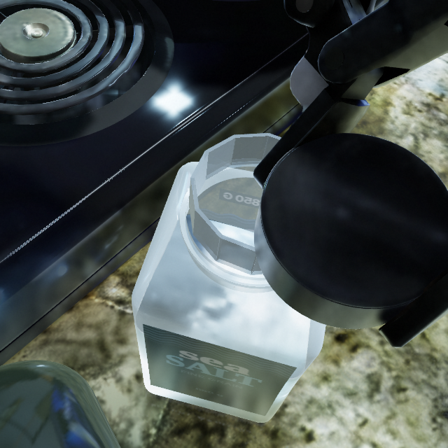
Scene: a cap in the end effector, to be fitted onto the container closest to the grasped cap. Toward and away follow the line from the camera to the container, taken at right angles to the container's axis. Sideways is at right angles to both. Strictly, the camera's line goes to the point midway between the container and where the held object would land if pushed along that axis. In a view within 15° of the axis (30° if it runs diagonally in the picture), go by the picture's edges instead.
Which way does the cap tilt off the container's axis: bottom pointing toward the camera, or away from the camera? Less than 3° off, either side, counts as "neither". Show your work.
If it were straight, the cap would be seen about 35° from end-on
It's seen about 31° from end-on
Its top leans 35 - 31 = 4° toward the camera, so its bottom points away from the camera
Answer: away
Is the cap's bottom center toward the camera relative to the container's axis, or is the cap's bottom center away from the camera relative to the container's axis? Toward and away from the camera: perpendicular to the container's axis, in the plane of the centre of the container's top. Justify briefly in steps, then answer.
Bottom at [343, 242], container at [264, 188]
Gap along the axis ≈ 5.4 mm
Pushed straight on, it lands at [338, 250]
Its miss has a component of 30.4 px toward the camera
Scale that way ≈ 2.52 px/mm
Offset = 30.4 / 2.52 = 12.1 mm
Answer: toward
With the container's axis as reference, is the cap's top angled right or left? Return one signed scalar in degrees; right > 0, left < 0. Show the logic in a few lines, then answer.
Bottom at [343, 242]
10 mm back along its center line: [351, 226]
If it were straight, that would be at [353, 225]
The difference has a component of 1.0 px left
At about 3.51 px/mm, that's 1.0 / 3.51 = 0.3 mm
Its top leans asin(0.3 / 10) = 2° that way, so its bottom points right
Answer: -2
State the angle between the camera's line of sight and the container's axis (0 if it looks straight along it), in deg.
37°
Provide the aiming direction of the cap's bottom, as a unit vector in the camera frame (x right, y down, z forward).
[-0.04, 0.48, 0.88]
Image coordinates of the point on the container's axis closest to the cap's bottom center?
[266, 178]
